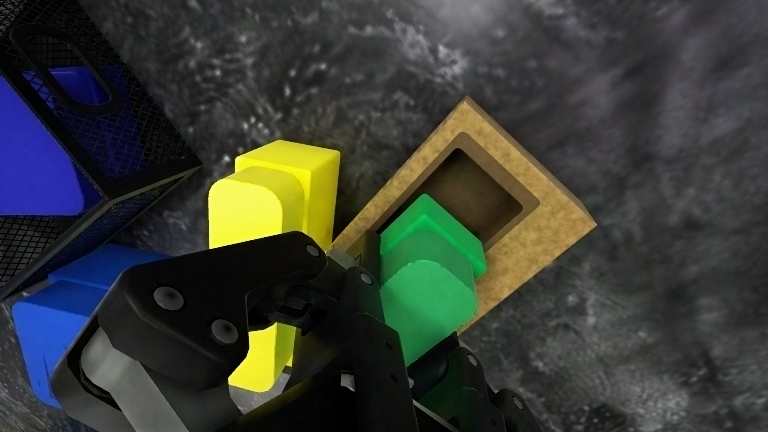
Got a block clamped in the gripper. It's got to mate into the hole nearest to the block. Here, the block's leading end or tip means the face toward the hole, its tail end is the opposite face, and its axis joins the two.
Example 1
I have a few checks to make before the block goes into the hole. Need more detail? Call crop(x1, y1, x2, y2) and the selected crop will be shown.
crop(150, 0, 570, 420)
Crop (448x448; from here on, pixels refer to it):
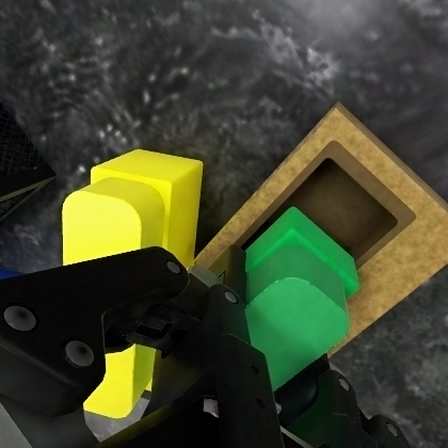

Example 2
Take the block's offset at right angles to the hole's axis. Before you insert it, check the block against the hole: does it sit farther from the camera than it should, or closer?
Farther

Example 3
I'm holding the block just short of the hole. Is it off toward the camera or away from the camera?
It's off away from the camera.

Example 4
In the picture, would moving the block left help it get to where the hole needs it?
No

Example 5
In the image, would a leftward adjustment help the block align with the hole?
No

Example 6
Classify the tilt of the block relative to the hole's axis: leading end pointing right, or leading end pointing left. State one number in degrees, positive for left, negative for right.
8

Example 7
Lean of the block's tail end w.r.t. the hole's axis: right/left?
Right

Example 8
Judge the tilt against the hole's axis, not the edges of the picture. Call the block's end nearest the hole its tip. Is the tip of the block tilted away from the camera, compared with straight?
No

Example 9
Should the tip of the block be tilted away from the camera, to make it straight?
Yes

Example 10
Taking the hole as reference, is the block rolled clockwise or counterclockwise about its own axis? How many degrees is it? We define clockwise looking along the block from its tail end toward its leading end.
2° clockwise

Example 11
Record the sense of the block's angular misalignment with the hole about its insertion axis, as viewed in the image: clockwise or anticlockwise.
clockwise
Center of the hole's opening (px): (299, 251)
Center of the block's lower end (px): (265, 286)
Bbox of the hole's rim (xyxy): [212, 155, 400, 331]
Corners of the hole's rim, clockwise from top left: (328, 155), (400, 221), (275, 331), (212, 276)
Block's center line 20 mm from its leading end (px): (261, 317)
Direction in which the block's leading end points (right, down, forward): [0.10, -0.44, 0.89]
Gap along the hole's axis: 0.39 cm
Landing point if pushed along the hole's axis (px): (267, 281)
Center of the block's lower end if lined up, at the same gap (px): (298, 255)
